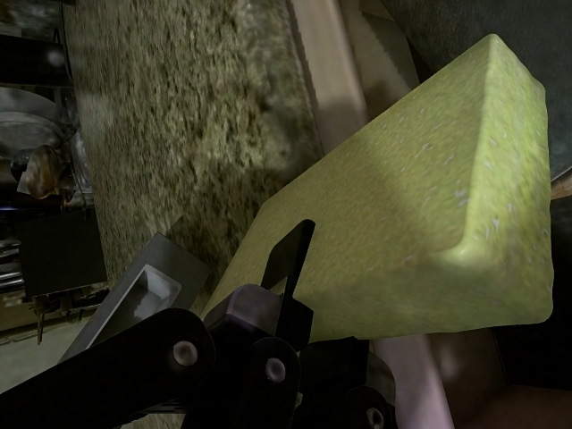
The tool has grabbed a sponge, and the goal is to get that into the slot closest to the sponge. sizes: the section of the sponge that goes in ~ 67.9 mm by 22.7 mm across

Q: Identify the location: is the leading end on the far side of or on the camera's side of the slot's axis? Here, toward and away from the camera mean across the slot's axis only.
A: far side
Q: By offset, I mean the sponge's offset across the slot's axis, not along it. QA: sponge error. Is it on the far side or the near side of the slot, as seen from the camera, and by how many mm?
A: Far side, 32 mm
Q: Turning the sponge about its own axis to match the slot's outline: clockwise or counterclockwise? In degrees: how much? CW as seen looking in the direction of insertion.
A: 0 degrees
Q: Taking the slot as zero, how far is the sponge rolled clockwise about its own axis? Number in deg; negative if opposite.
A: 0
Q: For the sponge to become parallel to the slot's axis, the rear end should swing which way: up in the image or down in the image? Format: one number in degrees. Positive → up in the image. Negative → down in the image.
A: -1
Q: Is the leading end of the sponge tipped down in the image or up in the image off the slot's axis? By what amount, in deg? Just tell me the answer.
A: down, 1 degree
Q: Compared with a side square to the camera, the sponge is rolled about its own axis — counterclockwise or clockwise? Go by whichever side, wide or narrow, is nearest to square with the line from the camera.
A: counterclockwise
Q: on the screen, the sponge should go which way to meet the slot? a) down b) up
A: a
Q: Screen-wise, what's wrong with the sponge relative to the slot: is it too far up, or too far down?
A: It's too far up on the screen.
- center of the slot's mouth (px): [129, 328]
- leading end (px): [251, 273]
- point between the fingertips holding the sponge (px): [318, 256]
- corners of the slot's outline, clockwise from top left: [145, 267], [179, 289], [111, 399], [68, 377]
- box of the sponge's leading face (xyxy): [191, 203, 296, 358]
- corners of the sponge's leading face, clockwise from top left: [261, 203], [296, 230], [237, 358], [191, 330]
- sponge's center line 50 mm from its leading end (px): [319, 241]
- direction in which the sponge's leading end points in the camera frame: [-0.53, 0.34, 0.78]
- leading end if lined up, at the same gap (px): [185, 305]
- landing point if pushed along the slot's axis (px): [178, 305]
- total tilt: 1 degree
